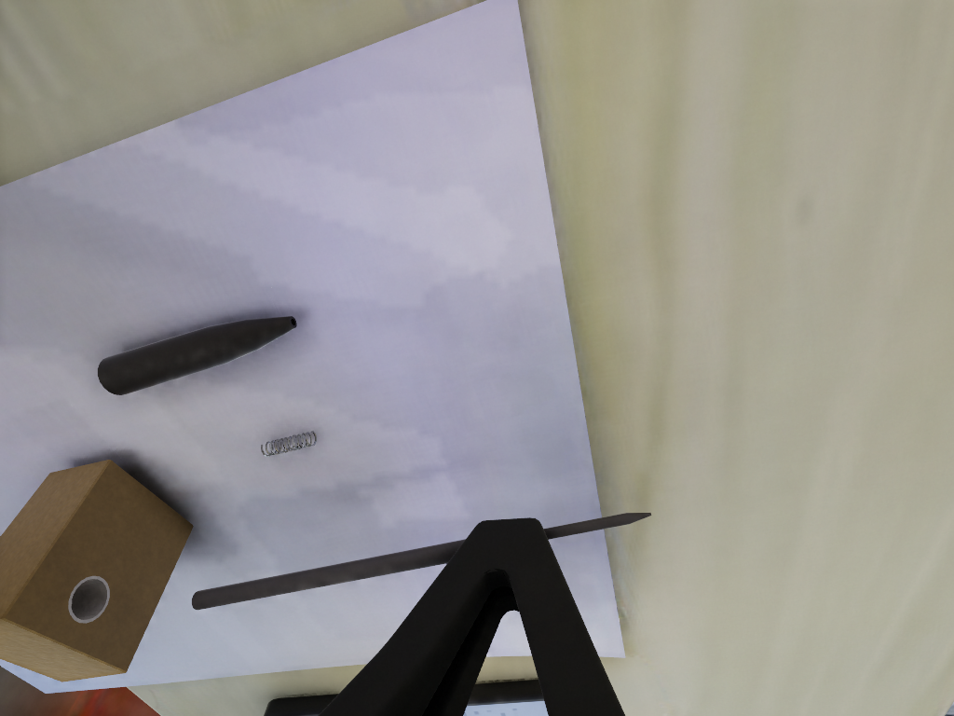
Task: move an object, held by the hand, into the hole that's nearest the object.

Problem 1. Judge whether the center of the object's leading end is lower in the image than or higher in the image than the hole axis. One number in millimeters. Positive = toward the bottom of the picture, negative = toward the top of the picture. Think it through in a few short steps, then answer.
Leading end at (198, 600), hole at (89, 599)
Gap along the axis ≈ 33.8 mm
Pushed straight in, it lands at (85, 618)
Its miss has a component of 19.6 px toward the bottom of the picture
Scale that way ≈ 4.23 px/mm
Offset = 19.6 / 4.23 = 4.6 mm
=> 4.6
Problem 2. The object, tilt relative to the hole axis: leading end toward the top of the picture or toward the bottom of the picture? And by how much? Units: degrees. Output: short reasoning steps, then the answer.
Leading end at (198, 600)
50 mm back along its center line: (384, 564)
If it were straight, that would be at (384, 569)
The difference has a component of 4.8 px toward the top of the picture
At about 4.6 px/mm, that's 4.8 / 4.6 = 1.0 mm
Its back end leans asin(1.0 / 50) = 1° that way, so its leading end points toward the bottom of the picture
=> Down, 1°
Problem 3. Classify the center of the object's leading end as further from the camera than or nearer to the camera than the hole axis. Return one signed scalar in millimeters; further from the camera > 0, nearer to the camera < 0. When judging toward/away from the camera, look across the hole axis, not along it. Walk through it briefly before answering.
Leading end at (198, 600), hole at (89, 599)
Gap along the axis ≈ 33.8 mm
Pushed straight in, it lands at (85, 618)
Its miss has a component of 2.2 px nearer to the camera
Scale that way ≈ 3.72 px/mm
Offset = 2.2 / 3.72 = 0.6 mm
=> -0.6
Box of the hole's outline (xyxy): [71, 578, 107, 619]
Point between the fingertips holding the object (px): (512, 529)
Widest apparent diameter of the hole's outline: 44 px
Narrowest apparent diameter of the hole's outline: 32 px
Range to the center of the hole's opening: 17.6 cm
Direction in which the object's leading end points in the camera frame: [-0.96, 0.24, 0.14]
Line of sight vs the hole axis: 41°
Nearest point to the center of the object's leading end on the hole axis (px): (200, 580)
